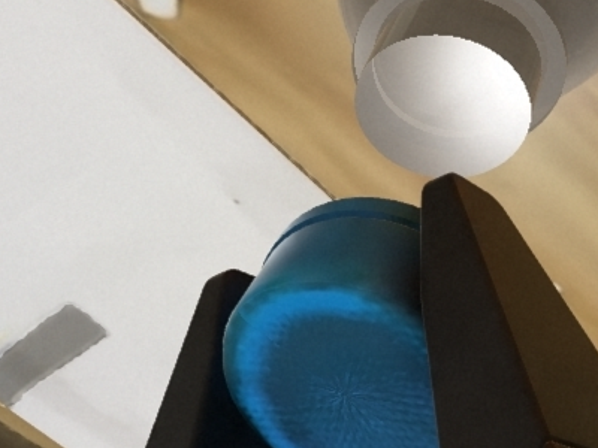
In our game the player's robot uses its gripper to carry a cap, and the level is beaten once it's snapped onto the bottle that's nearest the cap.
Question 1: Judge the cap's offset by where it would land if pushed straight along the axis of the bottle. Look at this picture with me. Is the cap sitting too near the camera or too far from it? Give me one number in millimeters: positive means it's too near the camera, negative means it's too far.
-4 mm
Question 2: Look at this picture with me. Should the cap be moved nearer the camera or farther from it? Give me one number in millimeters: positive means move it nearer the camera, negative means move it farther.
+4 mm
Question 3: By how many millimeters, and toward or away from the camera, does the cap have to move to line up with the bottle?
4 mm toward the camera.
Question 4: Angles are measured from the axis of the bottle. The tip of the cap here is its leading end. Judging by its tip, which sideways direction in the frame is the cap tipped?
Right
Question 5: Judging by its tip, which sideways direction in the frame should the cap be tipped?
Left
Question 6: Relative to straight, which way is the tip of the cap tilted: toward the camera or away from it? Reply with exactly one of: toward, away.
away
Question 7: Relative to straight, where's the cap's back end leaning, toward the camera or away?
It's leaning toward the camera.
